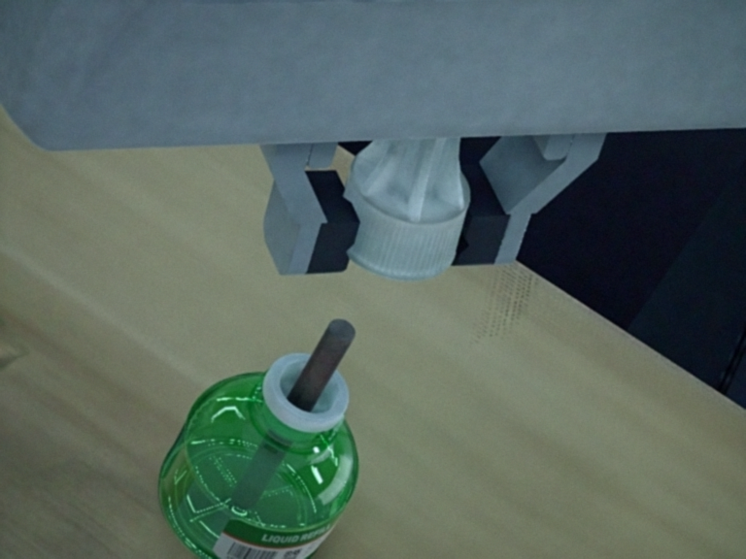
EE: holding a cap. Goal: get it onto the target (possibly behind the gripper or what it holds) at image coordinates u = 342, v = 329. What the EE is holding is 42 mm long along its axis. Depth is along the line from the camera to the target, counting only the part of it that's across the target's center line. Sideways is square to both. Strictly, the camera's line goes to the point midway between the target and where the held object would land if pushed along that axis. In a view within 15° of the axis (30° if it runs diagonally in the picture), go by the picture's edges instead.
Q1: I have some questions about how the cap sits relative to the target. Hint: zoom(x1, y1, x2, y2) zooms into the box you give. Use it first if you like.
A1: zoom(180, 90, 510, 420)
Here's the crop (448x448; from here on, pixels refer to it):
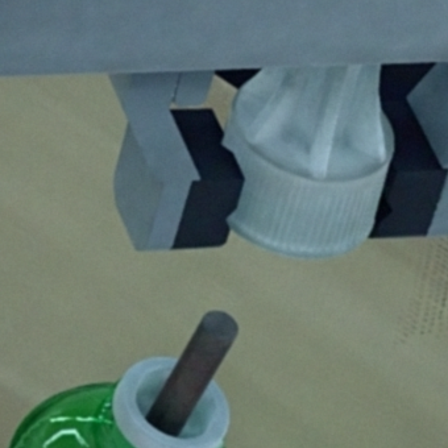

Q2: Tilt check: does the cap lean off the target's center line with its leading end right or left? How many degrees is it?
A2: 10° right

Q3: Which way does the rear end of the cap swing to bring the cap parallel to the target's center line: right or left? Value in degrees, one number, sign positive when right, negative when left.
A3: 10

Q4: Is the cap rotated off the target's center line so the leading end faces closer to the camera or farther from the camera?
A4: Closer

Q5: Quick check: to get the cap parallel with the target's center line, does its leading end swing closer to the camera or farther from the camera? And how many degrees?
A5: 5° farther

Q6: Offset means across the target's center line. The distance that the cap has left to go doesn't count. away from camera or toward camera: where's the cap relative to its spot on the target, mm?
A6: toward camera, 3 mm

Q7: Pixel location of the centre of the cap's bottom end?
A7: (289, 201)

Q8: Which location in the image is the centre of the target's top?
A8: (221, 324)

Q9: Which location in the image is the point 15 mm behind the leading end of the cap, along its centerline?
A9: (310, 134)

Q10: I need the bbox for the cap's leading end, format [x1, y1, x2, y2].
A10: [205, 144, 373, 261]

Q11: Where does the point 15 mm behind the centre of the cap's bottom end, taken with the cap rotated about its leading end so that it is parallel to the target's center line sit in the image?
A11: (321, 146)

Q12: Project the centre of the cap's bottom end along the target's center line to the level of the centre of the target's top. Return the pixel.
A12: (213, 333)
